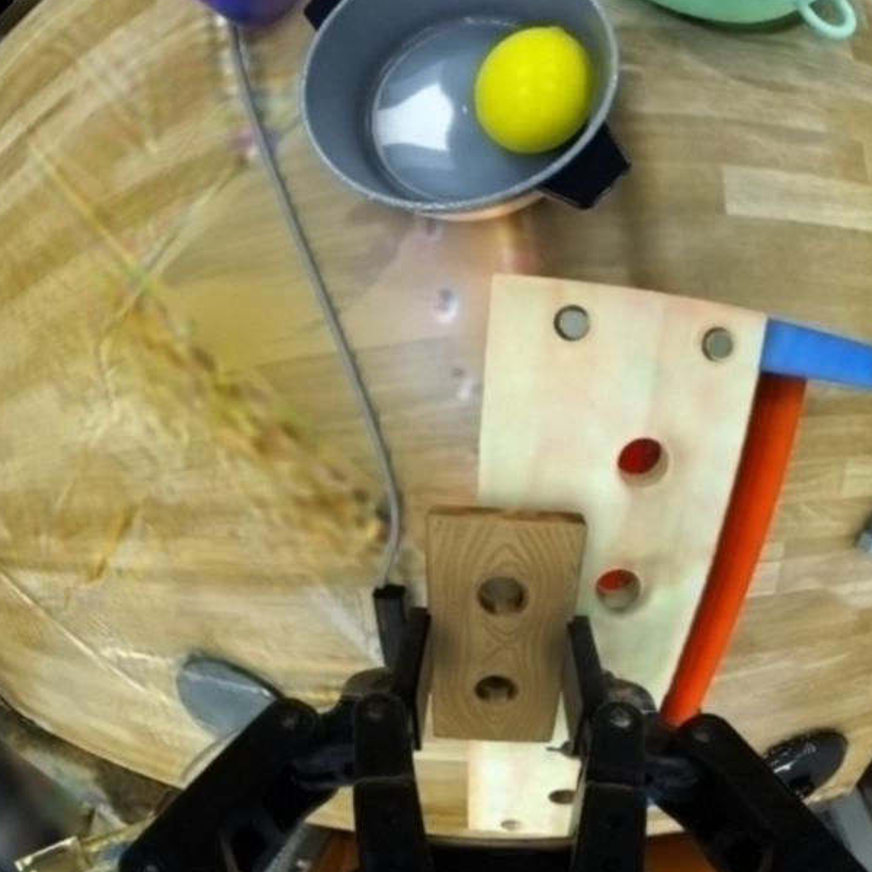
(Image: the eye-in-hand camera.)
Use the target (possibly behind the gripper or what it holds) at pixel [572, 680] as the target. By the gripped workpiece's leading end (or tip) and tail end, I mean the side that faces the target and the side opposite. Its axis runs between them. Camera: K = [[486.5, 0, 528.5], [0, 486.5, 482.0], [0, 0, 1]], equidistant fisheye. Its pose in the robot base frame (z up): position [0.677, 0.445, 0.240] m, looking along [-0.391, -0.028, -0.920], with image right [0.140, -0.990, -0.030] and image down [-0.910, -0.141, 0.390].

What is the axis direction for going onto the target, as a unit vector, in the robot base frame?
[0.00, 0.00, -1.00]
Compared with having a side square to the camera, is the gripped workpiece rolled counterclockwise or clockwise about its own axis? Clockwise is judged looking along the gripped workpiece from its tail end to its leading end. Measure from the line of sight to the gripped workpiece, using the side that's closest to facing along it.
clockwise
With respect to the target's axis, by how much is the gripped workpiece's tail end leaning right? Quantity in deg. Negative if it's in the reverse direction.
4.0
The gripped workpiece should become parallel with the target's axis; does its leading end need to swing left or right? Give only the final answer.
right
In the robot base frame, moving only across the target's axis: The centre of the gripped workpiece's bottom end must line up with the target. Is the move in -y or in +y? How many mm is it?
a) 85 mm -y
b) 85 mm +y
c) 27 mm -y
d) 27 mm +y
c
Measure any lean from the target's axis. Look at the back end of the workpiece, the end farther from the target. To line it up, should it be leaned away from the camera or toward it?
Away
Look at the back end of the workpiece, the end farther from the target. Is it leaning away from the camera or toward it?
Toward it
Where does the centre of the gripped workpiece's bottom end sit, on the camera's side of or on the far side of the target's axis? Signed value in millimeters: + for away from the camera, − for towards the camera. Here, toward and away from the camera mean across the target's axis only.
-24
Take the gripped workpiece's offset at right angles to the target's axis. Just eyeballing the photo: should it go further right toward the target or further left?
It should go further right.
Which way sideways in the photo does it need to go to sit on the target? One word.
right
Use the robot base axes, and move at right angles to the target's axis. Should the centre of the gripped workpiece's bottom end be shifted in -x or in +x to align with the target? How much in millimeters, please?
-x, 21 mm
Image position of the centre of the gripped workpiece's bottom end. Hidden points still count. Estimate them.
[498, 636]
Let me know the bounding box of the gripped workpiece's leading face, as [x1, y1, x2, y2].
[429, 502, 584, 728]
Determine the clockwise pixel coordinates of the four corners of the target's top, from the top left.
[489, 271], [770, 312], [603, 837], [467, 829]
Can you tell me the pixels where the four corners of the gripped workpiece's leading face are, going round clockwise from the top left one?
[429, 502], [584, 512], [550, 728], [435, 722]
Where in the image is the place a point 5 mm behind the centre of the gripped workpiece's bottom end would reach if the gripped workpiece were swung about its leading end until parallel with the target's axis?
[497, 647]
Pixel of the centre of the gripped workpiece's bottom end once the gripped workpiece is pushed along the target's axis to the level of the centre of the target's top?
[499, 626]
